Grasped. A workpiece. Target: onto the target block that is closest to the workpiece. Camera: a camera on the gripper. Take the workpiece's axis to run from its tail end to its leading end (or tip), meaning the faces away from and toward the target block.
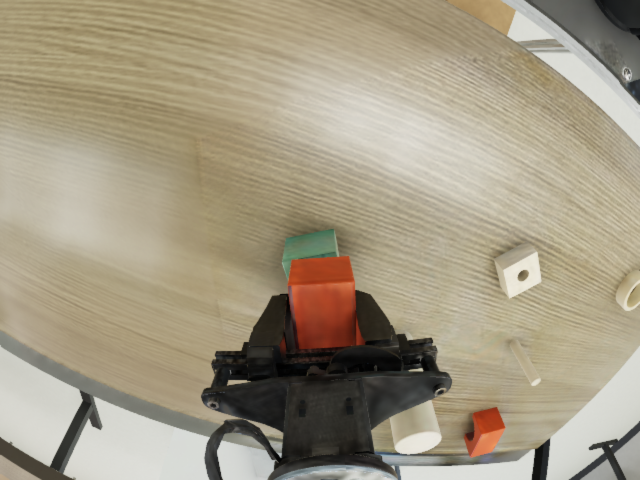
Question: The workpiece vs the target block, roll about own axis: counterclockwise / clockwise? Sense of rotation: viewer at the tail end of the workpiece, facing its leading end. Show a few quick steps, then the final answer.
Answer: Across its leading end, its midline runs from (296, 307) to (351, 304)
Matched to the target block, that would run from (297, 311) to (350, 300)
So it's rolled about 9° clockwise
Answer: clockwise

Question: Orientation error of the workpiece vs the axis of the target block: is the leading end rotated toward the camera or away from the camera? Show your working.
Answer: If it were straight, the workpiece would be seen about 39° from end-on
It's seen about 30° from end-on
Its tail end leans 39 - 30 = 9° toward the camera, so its leading end points away from the camera
Answer: away

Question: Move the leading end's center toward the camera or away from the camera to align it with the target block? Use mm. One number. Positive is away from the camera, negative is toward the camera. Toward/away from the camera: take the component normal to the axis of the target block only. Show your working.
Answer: Leading end at (324, 306), target block at (320, 300)
Gap along the axis ≈ 6.2 mm
Pushed straight on, it lands at (323, 299)
Its miss has a component of 0.5 px toward the camera
Scale that way ≈ 1.36 px/mm
Offset = 0.5 / 1.36 = 0.4 mm
Answer: 0.4

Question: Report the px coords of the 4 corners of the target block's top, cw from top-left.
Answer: (280, 262), (336, 251), (355, 332), (307, 340)

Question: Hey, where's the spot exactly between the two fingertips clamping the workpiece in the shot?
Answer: (324, 311)

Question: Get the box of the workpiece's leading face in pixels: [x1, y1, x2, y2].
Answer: [291, 255, 352, 349]

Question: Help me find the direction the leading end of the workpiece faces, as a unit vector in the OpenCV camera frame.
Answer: [-0.01, -0.32, 0.95]

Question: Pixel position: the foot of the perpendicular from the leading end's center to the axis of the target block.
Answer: (320, 306)

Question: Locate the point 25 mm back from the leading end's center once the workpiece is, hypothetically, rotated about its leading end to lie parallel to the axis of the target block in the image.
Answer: (324, 336)
